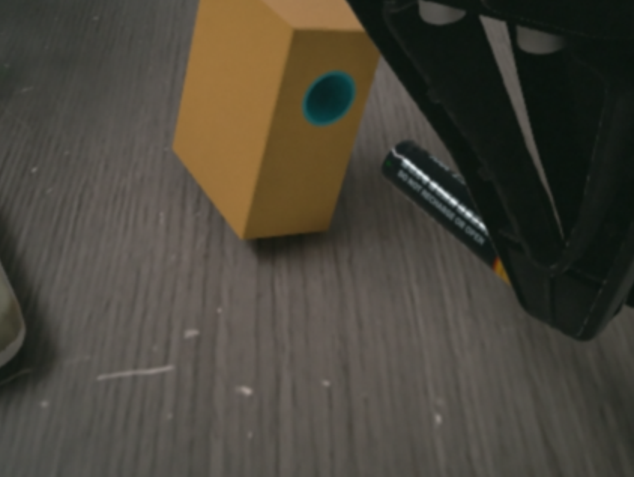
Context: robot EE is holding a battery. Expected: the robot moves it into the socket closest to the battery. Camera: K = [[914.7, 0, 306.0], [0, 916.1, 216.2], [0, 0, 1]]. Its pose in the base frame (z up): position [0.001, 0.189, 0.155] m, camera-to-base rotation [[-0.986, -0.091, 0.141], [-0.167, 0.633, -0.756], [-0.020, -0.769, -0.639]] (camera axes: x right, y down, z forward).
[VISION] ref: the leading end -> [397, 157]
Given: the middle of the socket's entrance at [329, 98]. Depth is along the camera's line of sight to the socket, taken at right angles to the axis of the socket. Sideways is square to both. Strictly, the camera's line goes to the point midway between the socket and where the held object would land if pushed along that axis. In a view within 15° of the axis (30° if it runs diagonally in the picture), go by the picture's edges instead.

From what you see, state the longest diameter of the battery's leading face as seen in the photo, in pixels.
49 px
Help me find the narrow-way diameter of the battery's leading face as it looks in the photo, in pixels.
24 px
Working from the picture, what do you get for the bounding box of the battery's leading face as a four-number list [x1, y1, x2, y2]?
[378, 137, 415, 177]
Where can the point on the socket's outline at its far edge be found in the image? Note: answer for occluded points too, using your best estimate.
[343, 111]
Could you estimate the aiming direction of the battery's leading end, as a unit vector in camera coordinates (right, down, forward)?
[-0.62, -0.58, 0.52]
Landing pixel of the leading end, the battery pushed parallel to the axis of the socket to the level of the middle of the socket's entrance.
[332, 97]
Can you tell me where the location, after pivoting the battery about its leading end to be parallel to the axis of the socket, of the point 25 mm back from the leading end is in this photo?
[467, 223]
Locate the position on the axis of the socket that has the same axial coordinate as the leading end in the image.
[393, 159]
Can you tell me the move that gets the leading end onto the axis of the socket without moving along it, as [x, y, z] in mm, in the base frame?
[0.7, 0.5, -0.1]
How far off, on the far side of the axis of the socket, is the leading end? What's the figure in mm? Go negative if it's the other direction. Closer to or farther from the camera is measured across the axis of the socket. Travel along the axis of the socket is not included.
+0.4
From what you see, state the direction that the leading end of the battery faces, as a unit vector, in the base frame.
[0.74, -0.66, 0.13]
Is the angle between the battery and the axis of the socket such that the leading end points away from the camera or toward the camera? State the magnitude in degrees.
toward, 12°
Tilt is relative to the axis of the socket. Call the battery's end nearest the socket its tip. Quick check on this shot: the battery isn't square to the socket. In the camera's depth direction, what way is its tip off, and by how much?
Toward the camera, 12°
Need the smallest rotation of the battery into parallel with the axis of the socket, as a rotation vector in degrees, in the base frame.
[6, 5, -10]
